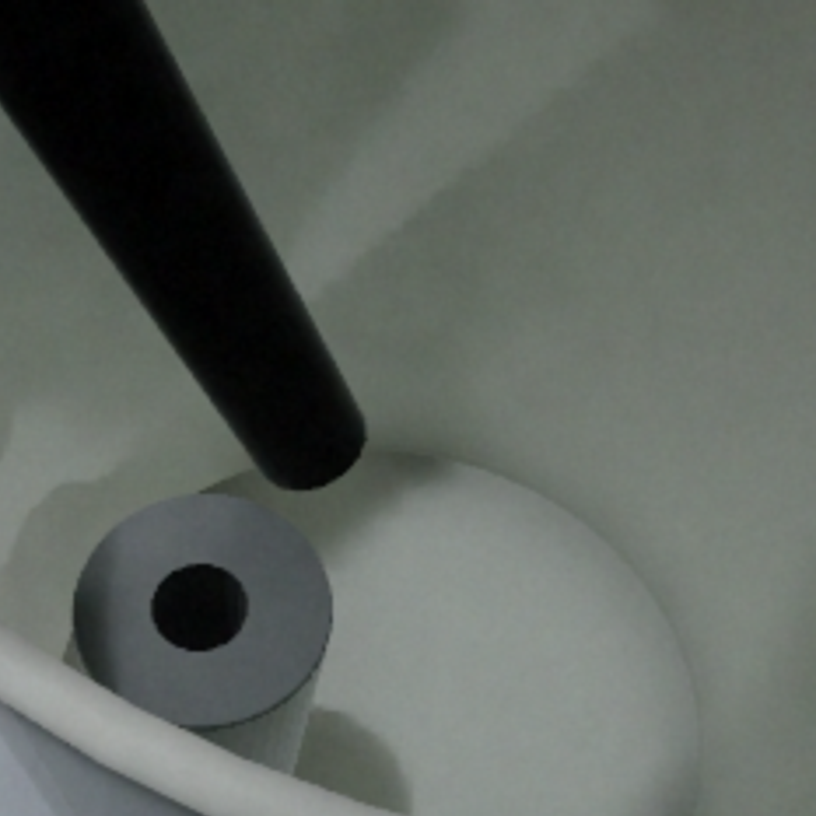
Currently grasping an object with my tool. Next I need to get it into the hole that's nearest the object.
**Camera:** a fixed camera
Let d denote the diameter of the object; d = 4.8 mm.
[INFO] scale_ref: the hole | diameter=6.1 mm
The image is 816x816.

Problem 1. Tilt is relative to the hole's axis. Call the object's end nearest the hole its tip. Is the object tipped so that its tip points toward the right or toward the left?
Its tip points toward the right.

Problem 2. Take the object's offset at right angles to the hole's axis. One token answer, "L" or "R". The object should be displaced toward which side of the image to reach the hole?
L

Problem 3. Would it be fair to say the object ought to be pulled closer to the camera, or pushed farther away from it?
pushed
